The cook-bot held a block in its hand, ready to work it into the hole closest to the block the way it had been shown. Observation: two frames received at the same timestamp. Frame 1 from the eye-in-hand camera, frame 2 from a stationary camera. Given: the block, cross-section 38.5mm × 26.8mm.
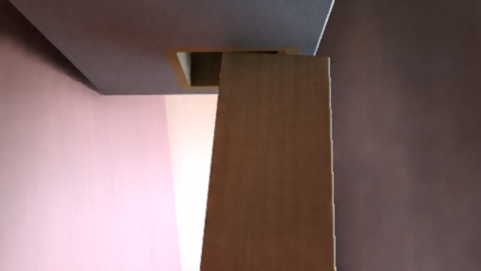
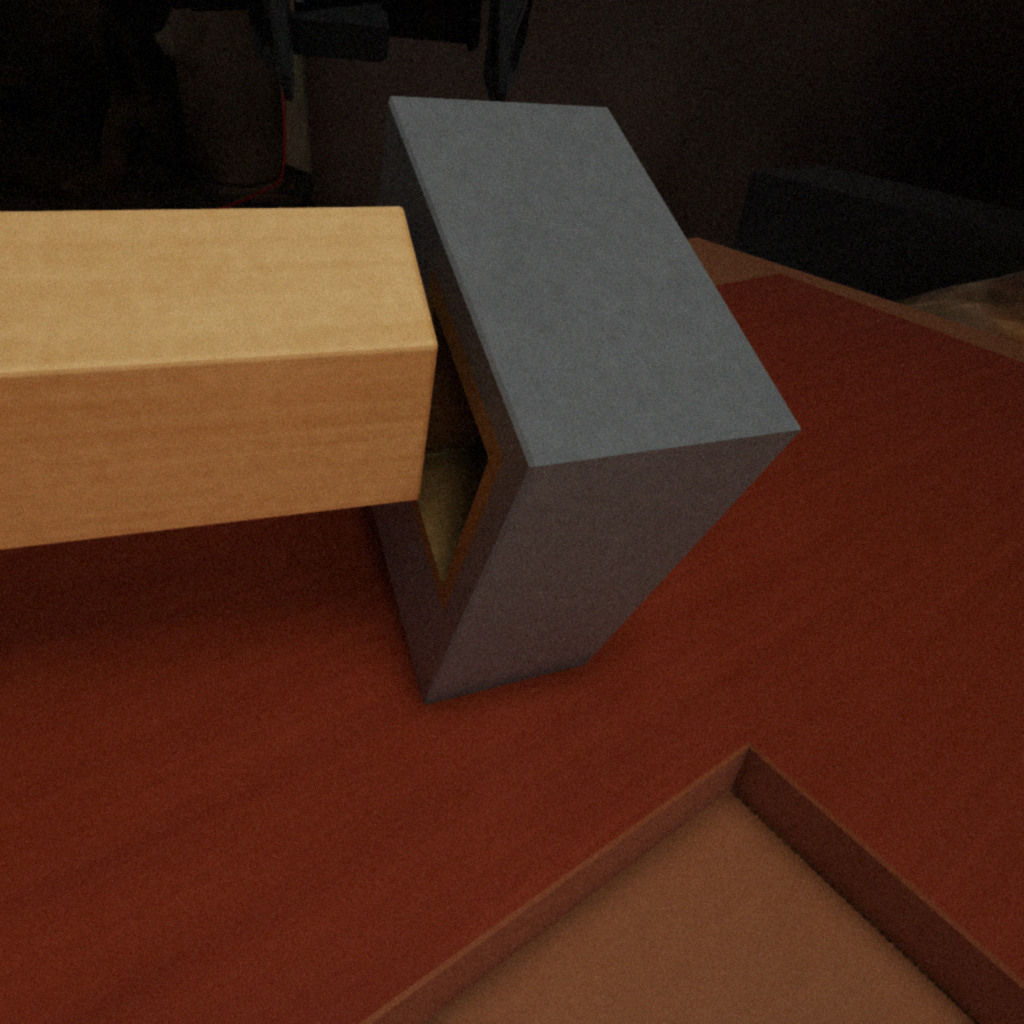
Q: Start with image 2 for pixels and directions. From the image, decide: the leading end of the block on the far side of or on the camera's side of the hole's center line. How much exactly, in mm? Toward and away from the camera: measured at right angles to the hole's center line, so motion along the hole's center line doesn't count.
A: camera's side, 9.0 mm
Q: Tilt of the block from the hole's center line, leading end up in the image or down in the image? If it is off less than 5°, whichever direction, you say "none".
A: none
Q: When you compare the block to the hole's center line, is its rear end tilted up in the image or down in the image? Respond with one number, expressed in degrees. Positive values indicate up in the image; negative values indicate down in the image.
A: +1
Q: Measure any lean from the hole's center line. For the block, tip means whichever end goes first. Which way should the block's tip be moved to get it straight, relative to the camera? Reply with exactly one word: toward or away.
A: away
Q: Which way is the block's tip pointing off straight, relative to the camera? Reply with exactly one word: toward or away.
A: toward
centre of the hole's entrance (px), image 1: (232, 70)
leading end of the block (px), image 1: (273, 72)
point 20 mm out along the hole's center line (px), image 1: (232, 115)
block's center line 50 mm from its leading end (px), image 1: (267, 198)
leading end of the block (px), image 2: (412, 365)
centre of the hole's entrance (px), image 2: (438, 457)
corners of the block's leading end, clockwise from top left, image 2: (403, 204), (439, 345), (420, 501), (394, 379)
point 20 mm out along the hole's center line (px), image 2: (321, 472)
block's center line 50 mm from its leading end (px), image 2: (55, 391)
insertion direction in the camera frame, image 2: [0.92, -0.15, 0.36]
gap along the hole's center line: 5.0 mm
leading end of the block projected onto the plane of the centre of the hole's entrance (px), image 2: (442, 363)
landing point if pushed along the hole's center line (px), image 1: (272, 61)
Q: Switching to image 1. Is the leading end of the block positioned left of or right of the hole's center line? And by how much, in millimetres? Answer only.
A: right, 16.4 mm
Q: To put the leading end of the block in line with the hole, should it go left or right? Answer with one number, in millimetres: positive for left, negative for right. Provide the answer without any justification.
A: +16.4
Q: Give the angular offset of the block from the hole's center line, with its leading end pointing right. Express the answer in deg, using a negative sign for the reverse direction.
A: +4
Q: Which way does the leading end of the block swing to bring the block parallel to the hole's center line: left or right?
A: left
